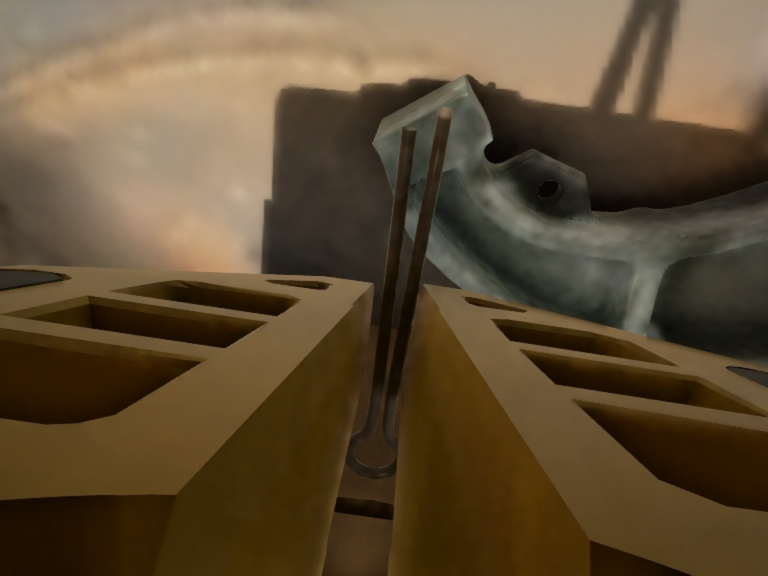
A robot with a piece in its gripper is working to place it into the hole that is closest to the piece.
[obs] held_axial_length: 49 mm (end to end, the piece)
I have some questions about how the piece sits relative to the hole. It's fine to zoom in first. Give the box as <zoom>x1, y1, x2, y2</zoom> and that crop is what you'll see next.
<zoom>180, 266, 490, 576</zoom>
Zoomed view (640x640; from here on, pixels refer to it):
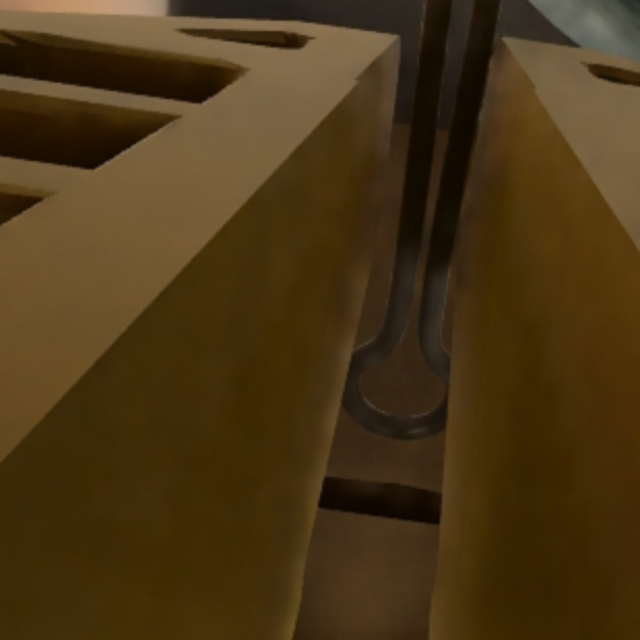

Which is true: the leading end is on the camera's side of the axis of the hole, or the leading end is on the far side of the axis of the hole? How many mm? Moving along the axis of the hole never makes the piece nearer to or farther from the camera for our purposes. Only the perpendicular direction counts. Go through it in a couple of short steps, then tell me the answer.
Leading end at (394, 437), hole at (381, 499)
Gap along the axis ≈ 8.5 mm
Pushed straight in, it lands at (382, 531)
Its miss has a component of 32.4 px towards the camera
Scale that way ≈ 11.51 px/mm
Offset = 32.4 / 11.51 = 2.8 mm
Answer: 2.8 mm to the camera's side

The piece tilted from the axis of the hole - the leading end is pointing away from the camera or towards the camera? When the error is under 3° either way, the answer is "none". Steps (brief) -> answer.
If it were straight, the piece would be seen about 46° from end-on
It's seen about 46° from end-on
Its back end leans 46 - 46 = 0°
Answer: none
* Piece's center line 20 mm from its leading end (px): (434, 177)
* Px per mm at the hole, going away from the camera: 11.2
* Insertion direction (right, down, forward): [-0.11, 0.88, 0.47]
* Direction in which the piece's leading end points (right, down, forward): [-0.12, 0.87, 0.47]
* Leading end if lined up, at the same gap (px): (393, 405)
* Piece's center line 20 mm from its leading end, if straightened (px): (430, 175)
